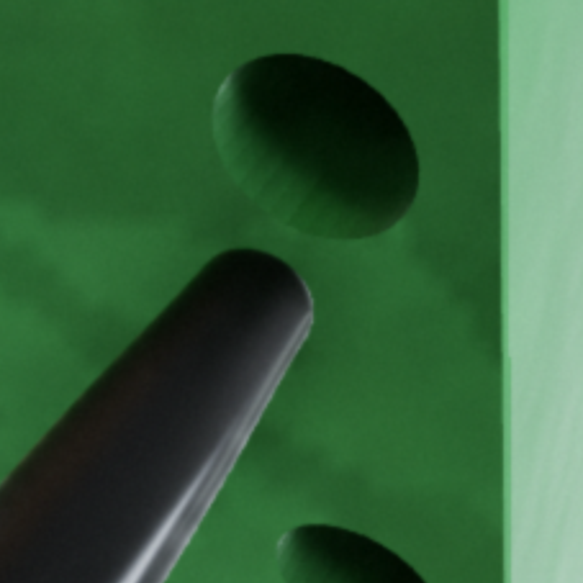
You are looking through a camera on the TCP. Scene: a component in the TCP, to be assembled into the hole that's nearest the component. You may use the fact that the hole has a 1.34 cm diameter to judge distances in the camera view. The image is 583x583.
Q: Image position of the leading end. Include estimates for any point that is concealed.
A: (270, 279)

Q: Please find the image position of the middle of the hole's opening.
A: (311, 150)

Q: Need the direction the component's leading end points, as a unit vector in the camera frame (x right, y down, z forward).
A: [0.56, -0.60, 0.56]

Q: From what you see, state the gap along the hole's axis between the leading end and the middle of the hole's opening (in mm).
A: 6.8

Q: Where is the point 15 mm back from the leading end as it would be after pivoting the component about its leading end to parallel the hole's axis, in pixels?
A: (145, 449)

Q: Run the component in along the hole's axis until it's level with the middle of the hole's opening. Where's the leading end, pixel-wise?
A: (319, 213)

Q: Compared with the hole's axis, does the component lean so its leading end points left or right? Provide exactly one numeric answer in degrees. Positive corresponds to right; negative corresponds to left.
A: 0

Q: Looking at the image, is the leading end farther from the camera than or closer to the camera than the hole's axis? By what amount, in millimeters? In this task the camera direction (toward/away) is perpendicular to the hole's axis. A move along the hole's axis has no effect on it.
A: 3.9 mm farther

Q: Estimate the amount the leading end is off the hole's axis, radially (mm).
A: 4.7
